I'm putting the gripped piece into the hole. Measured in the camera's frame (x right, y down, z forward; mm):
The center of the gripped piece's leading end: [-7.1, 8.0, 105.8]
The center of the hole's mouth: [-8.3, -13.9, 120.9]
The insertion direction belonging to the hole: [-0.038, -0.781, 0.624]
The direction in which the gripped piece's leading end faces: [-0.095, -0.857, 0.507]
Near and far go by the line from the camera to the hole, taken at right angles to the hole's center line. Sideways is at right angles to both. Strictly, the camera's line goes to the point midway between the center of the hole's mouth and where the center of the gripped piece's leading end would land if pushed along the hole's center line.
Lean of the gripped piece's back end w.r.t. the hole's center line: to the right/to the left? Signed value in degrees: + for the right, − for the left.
4

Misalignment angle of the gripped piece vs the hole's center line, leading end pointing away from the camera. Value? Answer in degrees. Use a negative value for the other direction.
-8

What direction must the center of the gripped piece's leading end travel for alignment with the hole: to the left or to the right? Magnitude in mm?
Left, 0.2 mm

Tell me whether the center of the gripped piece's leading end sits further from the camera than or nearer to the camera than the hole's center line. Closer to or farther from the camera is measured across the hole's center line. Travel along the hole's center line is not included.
Further
